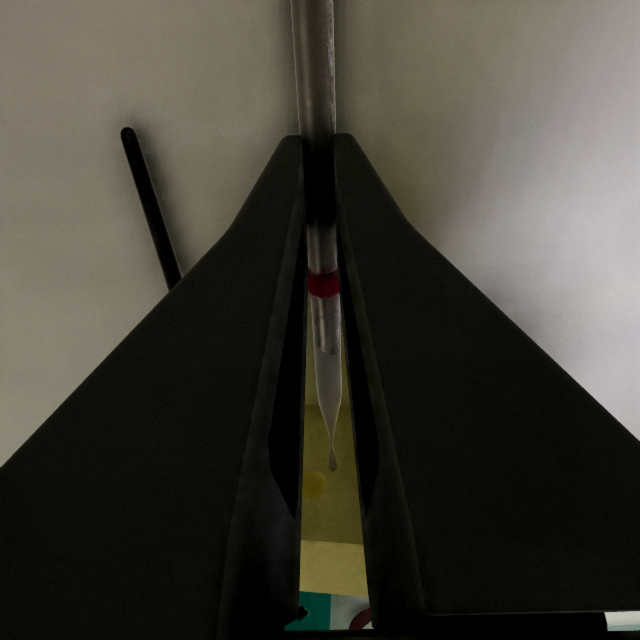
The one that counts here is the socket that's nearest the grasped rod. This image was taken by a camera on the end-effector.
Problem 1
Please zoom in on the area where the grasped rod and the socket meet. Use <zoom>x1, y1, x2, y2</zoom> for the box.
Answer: <zoom>260, 380, 380, 500</zoom>
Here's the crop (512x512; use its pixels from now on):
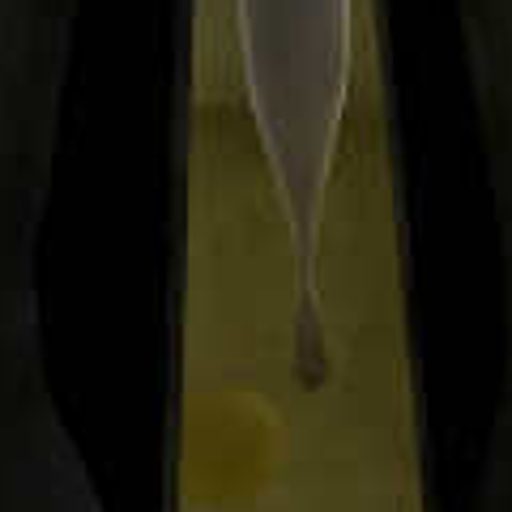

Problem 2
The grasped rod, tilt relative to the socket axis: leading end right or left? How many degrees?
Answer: right, 0.3°

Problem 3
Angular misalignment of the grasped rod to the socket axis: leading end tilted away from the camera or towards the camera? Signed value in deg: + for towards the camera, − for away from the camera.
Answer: 6.8

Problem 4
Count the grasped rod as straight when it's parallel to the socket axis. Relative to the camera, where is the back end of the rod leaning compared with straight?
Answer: Away from the camera

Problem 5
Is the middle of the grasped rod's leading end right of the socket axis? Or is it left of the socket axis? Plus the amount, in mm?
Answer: right, 6.5 mm

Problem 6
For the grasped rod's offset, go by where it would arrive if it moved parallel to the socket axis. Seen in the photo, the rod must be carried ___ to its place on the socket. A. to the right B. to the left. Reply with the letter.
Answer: B

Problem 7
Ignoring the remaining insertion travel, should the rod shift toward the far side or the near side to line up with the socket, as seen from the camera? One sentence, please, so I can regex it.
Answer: It should shift toward the near side.

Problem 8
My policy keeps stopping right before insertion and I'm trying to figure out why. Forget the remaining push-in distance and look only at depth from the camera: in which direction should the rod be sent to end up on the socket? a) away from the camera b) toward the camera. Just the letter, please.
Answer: b

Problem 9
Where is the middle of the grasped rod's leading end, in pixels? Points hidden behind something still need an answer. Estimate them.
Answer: (311, 389)

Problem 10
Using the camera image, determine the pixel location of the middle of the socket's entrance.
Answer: (221, 443)

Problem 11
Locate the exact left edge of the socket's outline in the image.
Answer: (156, 447)

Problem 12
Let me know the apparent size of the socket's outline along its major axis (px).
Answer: 131 px

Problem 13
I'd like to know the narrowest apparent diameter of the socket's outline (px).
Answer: 122 px

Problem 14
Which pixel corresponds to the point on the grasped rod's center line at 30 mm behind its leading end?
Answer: (297, 105)

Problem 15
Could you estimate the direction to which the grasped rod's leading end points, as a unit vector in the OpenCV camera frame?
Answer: [0.04, 0.77, 0.64]

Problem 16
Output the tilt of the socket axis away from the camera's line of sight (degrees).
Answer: 26.1°

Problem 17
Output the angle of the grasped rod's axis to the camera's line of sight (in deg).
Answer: 34.0°

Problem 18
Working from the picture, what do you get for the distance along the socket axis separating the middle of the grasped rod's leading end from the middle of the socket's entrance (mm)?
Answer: 2.1 mm

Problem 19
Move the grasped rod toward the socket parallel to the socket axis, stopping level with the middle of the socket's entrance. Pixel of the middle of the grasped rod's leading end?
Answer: (311, 403)

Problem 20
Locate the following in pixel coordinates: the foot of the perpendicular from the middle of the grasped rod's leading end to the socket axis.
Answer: (220, 429)

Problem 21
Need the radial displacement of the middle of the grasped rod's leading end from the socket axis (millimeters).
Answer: 7.0 mm
